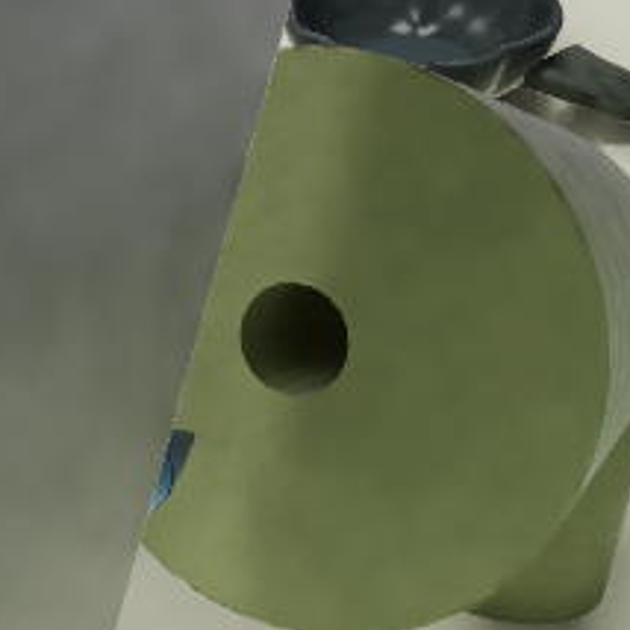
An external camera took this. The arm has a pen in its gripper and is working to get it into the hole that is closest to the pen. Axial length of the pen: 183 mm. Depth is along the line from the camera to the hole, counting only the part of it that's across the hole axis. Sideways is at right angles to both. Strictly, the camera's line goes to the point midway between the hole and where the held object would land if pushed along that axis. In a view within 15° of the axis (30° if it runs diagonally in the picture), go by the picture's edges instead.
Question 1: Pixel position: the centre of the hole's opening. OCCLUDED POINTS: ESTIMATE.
(292, 339)
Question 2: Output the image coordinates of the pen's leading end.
(192, 435)
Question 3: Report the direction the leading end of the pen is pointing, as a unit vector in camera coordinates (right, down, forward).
[0.44, -0.05, 0.89]
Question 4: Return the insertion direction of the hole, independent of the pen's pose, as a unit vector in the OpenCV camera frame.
[0.49, 0.01, 0.87]
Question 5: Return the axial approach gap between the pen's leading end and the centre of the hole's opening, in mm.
6.8
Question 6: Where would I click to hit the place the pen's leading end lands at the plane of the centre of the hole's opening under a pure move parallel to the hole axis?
(232, 419)
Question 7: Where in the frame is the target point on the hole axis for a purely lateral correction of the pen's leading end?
(256, 348)
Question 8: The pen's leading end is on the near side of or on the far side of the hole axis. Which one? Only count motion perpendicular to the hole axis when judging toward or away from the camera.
far side
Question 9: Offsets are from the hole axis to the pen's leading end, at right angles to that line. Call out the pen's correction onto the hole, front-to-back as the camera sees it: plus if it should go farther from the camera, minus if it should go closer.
-7.3 mm
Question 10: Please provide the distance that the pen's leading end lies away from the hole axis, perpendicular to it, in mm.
8.6
